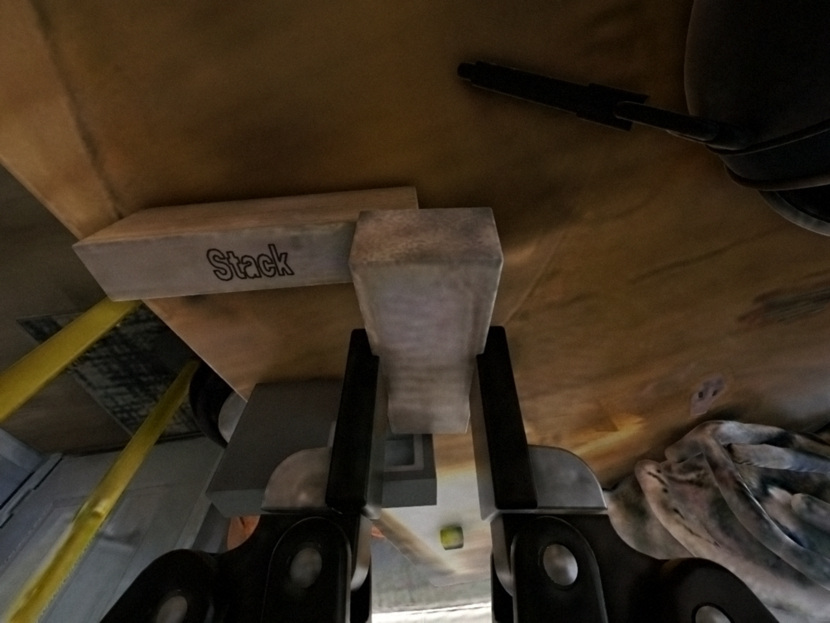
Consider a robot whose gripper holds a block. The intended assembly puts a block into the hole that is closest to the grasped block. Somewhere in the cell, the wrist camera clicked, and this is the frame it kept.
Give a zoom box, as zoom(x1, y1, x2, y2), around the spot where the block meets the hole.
zoom(220, 120, 640, 540)
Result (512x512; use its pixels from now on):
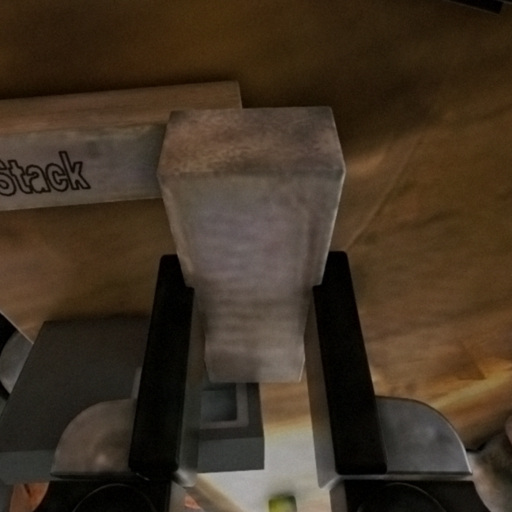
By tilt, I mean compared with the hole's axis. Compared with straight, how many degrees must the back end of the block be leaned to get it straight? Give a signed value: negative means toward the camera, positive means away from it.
+14°
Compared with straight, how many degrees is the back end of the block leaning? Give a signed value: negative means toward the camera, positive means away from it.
-14°
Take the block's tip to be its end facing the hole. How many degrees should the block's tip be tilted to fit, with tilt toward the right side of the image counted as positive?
-2°
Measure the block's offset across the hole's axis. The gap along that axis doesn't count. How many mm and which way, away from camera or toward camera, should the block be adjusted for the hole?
7.1 mm toward the camera.
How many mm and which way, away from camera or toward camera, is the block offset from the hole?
7.1 mm away from the camera.
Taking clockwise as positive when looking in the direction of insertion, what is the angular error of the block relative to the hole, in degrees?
4°
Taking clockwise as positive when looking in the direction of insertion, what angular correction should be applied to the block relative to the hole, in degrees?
-4°
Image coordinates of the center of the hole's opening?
x=188, y=394
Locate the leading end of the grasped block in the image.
x=254, y=356
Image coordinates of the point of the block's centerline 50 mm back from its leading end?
x=252, y=247
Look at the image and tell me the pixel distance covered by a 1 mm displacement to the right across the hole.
3.7
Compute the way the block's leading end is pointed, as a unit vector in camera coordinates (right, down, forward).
[0.04, 0.65, 0.76]
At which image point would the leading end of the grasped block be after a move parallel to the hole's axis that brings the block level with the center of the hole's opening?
x=254, y=363
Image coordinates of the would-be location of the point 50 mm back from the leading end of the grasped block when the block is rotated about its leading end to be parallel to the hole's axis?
x=252, y=207
